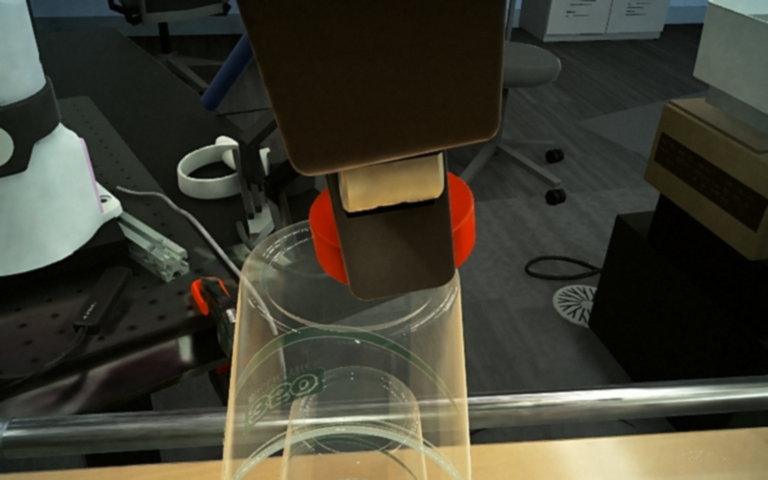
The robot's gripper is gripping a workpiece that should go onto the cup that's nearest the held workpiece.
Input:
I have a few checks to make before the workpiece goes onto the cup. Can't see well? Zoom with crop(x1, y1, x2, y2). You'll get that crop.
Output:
crop(170, 30, 620, 480)
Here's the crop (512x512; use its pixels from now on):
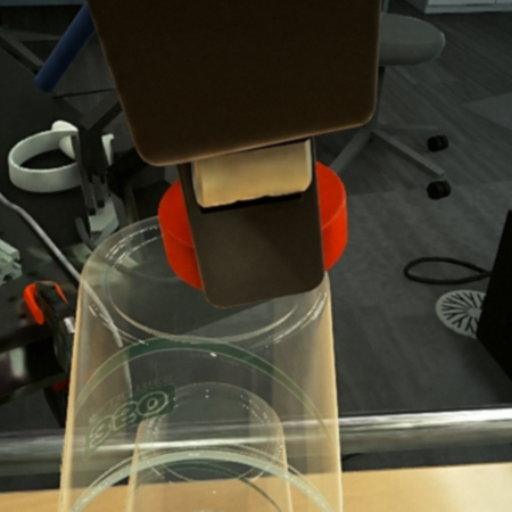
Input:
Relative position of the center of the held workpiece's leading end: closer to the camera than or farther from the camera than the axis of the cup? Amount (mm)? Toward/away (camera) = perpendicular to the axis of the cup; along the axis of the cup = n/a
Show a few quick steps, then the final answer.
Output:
Lower end at (256, 239), cup at (205, 280)
Gap along the axis ≈ 9.7 mm
Pushed straight on, it lands at (254, 278)
Its miss has a component of 4.2 px farther from the camera
Scale that way ≈ 2.78 px/mm
Offset = 4.2 / 2.78 = 1.5 mm
Answer: Farther, 1.5 mm
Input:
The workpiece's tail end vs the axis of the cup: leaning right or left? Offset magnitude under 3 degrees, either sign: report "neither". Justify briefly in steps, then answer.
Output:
Lower end at (256, 239)
10 mm back along its center line: (250, 198)
If it were straight, that would be at (258, 197)
The difference has a component of 7.9 px left
At about 5.08 px/mm, that's 7.9 / 5.08 = 1.6 mm
Its tail end leans asin(1.6 / 10) = 9° that way, so its lower end points right
Answer: Left
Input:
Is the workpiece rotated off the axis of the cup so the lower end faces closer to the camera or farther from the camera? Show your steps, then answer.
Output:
Lower end at (256, 239)
10 mm back along its center line: (250, 198)
If it were straight, that would be at (258, 197)
The difference has a component of 1.3 px closer to the camera
At about 2.49 px/mm, that's 1.3 / 2.49 = 0.5 mm
Its tail end leans asin(0.5 / 10) = 3° that way, so its lower end points farther from the camera
Answer: Farther
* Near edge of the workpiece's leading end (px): (257, 298)
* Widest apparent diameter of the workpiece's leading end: 182 px
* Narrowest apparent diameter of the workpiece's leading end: 105 px
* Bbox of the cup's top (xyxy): [106, 229, 303, 345]
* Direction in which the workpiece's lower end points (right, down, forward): [0.12, 0.81, 0.57]
